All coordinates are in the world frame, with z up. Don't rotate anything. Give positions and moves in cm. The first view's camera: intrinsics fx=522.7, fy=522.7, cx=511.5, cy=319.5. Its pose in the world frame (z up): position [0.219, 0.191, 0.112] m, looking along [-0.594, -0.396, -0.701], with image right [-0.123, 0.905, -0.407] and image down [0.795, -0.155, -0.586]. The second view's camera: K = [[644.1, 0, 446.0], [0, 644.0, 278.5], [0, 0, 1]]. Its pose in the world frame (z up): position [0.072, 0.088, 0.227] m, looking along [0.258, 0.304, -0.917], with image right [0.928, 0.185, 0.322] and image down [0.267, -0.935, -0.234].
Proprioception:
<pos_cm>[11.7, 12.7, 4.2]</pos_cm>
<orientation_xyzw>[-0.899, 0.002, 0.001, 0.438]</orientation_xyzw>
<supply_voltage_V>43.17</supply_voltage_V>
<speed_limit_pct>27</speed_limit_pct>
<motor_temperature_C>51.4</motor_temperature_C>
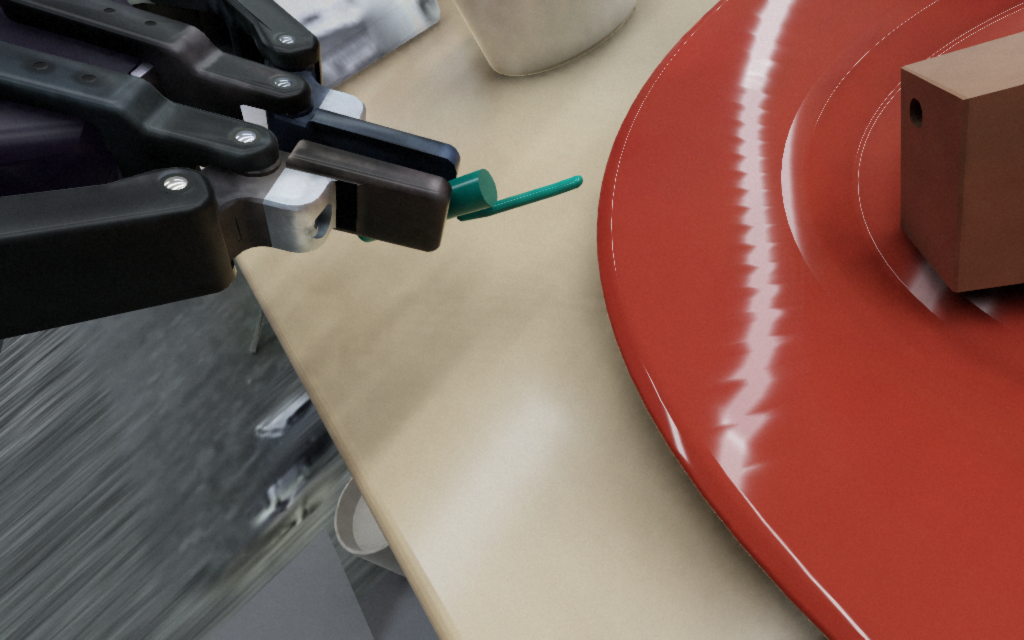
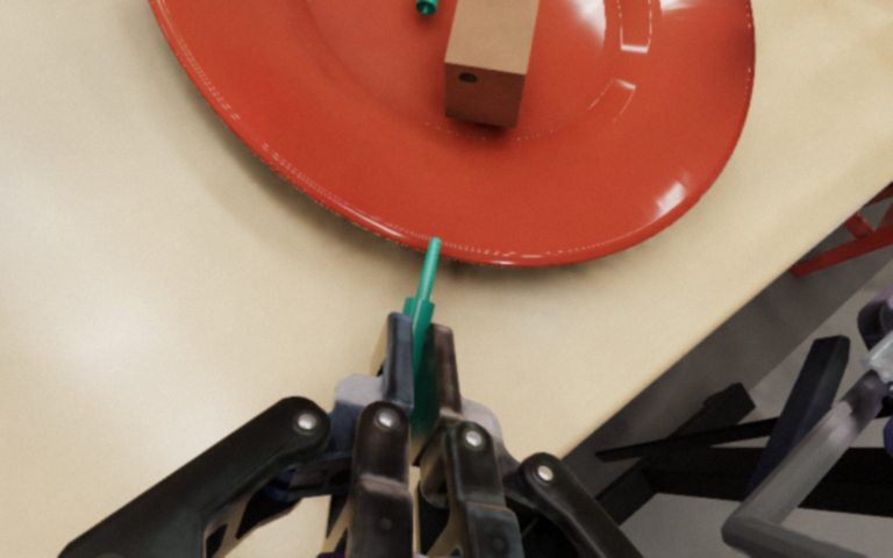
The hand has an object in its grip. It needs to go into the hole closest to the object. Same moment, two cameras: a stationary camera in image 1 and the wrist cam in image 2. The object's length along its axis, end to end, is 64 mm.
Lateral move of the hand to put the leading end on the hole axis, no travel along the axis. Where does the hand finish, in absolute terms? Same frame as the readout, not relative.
[11.8, 12.7, 3.7]
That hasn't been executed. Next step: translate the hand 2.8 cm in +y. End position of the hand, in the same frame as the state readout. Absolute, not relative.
[11.7, 15.5, 4.2]
